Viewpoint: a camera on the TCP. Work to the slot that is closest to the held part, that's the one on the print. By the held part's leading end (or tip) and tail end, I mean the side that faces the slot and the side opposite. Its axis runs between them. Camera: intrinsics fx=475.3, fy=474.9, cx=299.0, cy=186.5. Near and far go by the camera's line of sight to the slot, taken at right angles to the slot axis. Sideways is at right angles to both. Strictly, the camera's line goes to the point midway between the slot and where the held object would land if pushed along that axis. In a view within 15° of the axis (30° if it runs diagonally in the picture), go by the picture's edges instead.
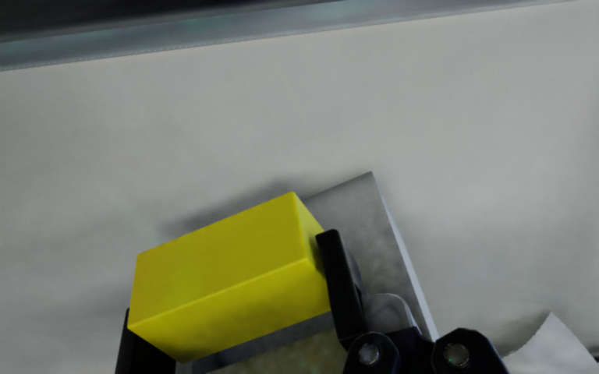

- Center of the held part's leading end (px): (258, 300)
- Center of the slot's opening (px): (268, 312)
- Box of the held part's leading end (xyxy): [180, 238, 348, 366]
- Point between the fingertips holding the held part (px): (240, 268)
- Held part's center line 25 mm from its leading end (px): (222, 261)
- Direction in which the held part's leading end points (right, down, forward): [0.39, 0.65, 0.65]
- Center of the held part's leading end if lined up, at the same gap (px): (258, 300)
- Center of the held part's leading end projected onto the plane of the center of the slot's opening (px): (269, 312)
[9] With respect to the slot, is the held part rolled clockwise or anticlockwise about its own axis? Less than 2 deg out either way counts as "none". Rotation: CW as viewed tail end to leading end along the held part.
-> none
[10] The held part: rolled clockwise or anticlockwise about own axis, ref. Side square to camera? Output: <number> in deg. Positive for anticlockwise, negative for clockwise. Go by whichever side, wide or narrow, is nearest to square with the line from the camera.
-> -30.3
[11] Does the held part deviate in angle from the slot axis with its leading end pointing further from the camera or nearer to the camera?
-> Further
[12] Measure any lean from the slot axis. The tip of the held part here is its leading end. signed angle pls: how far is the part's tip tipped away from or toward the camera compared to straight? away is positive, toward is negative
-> +4.1°
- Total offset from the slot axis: 0 mm
